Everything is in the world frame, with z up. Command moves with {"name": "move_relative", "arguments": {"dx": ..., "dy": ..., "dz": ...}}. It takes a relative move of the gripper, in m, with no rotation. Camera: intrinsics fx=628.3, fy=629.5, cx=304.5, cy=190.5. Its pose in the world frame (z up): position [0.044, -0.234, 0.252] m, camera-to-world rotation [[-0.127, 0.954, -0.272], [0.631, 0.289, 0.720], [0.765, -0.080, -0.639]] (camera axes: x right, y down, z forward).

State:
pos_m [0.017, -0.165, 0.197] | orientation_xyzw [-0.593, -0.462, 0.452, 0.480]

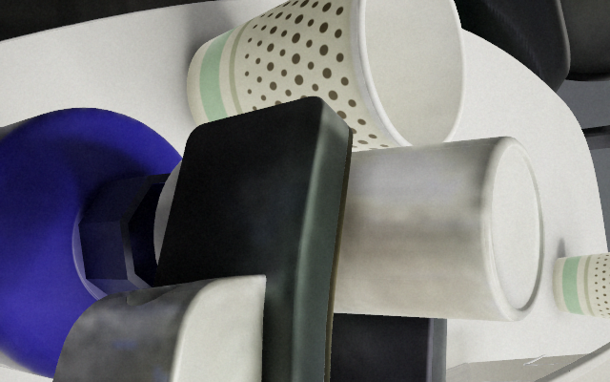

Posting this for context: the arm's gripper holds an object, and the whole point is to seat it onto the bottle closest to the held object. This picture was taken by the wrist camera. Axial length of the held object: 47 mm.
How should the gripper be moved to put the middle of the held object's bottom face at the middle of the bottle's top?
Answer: {"name": "move_relative", "arguments": {"dx": 0.001, "dy": -0.002, "dz": -0.008}}
